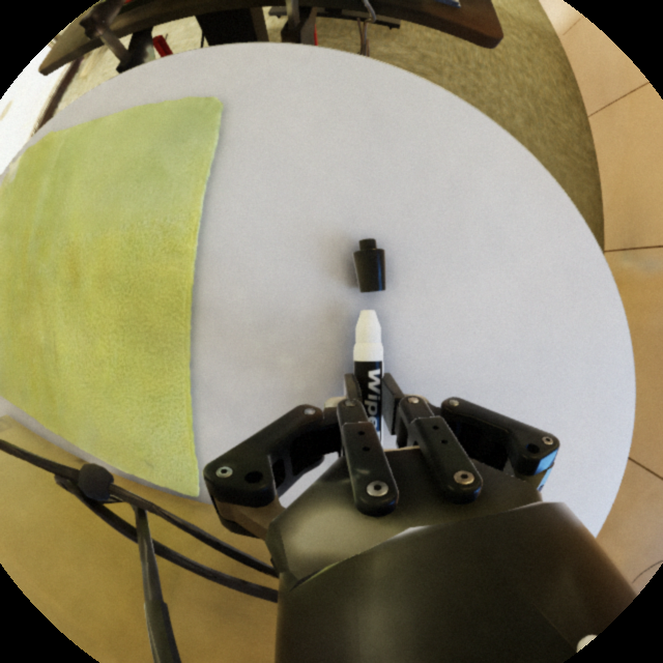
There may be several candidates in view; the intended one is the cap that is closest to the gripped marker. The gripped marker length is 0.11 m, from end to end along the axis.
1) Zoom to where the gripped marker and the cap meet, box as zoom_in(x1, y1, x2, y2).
zoom_in(290, 250, 420, 380)
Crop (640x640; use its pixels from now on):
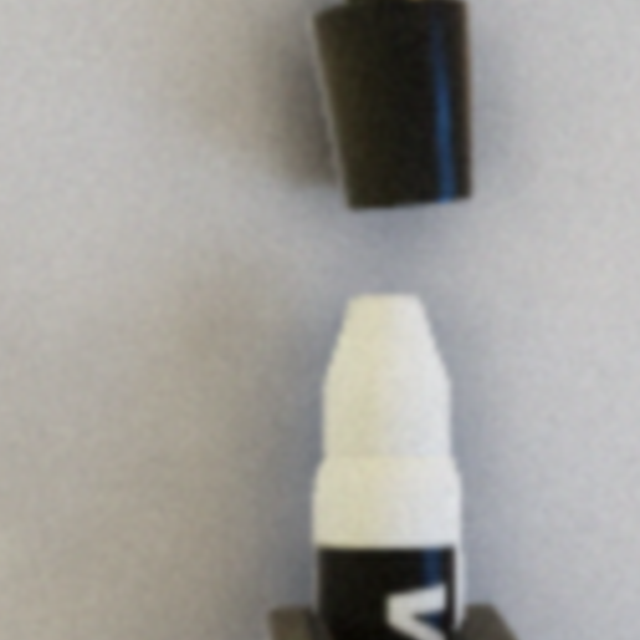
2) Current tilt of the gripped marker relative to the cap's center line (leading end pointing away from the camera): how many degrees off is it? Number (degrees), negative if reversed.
+10.3
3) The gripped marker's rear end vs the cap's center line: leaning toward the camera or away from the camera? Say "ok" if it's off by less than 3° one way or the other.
Toward
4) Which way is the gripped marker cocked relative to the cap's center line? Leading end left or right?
Right
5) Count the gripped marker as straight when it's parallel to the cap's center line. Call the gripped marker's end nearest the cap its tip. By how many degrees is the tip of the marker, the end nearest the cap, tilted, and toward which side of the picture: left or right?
4.5° to the right
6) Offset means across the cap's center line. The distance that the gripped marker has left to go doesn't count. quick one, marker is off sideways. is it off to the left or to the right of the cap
to the left
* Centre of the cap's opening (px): [409, 202]
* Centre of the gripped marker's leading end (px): [385, 299]
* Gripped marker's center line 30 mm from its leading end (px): [387, 553]
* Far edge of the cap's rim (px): [408, 201]
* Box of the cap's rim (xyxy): [348, 196, 471, 208]
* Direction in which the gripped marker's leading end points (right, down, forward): [-0.01, -1.00, 0.02]
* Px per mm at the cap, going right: 8.4
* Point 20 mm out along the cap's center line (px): [425, 368]
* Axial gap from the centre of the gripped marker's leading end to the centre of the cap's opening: 0.0111 m
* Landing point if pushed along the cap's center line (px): [375, 205]
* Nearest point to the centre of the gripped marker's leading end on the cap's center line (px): [418, 294]
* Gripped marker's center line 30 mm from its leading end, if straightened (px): [407, 545]
